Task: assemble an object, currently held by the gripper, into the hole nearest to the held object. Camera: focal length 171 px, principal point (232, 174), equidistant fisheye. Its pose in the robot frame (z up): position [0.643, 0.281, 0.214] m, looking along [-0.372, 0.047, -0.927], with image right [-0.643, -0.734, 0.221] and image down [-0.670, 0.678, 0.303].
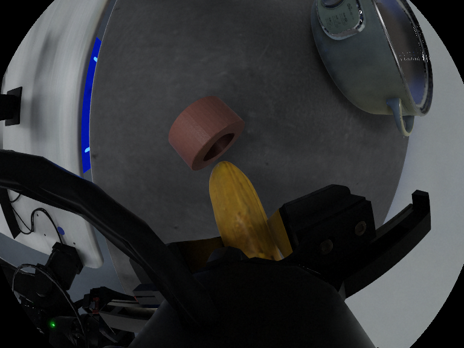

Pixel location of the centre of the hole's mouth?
(219, 146)
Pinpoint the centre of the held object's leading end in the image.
(219, 162)
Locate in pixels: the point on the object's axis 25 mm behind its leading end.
(230, 191)
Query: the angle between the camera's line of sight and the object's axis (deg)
70 degrees
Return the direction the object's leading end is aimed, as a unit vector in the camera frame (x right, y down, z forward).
[-0.36, -0.90, 0.25]
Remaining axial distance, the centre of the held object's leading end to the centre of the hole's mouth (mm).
11.5 mm
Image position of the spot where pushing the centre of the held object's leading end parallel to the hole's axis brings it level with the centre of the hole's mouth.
(210, 152)
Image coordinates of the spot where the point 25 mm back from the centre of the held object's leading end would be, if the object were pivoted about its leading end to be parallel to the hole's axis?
(240, 185)
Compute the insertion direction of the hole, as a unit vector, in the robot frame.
[0.88, 0.00, -0.47]
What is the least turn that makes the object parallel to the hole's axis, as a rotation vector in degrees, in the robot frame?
[9, -10, 17]
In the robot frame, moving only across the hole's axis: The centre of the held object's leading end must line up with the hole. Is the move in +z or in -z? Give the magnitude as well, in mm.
Hard to tell from this view: probably between 15.0 mm -z and 0.0 mm. I'd look again from closer, or from another side.
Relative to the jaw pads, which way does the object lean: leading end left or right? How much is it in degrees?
Left, 1 degree
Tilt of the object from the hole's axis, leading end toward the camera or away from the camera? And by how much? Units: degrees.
Away, 10 degrees
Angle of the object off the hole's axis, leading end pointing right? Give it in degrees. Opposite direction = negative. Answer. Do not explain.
20
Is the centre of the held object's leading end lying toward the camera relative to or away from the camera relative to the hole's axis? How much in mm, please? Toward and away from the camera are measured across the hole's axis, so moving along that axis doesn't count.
Hard to tell from this view: somewhere between 13.0 mm toward and 1.0 mm away. I'd look again from closer, or from another side.
